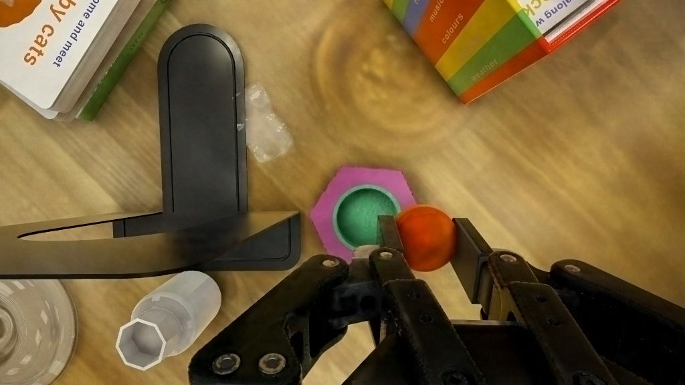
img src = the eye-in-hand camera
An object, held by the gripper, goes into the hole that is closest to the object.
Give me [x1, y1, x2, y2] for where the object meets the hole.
[240, 60, 520, 340]
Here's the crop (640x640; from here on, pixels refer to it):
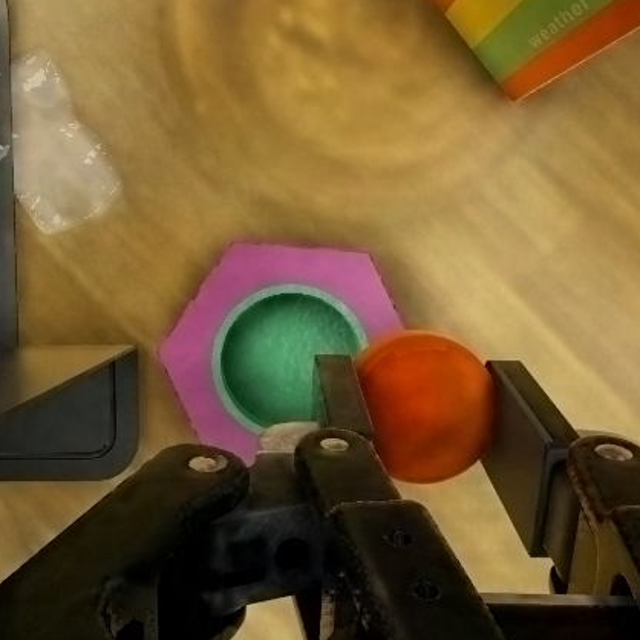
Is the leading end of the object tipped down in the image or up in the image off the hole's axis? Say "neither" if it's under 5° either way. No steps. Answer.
neither
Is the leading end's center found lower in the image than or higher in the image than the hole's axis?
Lower
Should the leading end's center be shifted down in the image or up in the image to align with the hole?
Up
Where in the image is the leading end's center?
(411, 400)
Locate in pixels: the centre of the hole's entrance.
(291, 363)
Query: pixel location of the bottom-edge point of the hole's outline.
(290, 433)
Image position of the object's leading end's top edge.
(412, 329)
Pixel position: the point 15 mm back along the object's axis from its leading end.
(429, 415)
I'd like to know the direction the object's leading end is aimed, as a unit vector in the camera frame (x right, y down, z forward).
[-0.02, -0.07, 1.00]
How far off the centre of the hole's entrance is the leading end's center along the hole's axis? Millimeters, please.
Can't tell exactly from nearly end-on: probably 23 to 44 mm. A look from the side would help.
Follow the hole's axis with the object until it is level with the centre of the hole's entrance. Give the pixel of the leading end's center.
(385, 376)
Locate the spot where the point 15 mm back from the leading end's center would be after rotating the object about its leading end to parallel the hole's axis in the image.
(425, 414)
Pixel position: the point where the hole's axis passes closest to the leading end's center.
(297, 385)
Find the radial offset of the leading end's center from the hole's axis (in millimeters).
23.7 mm
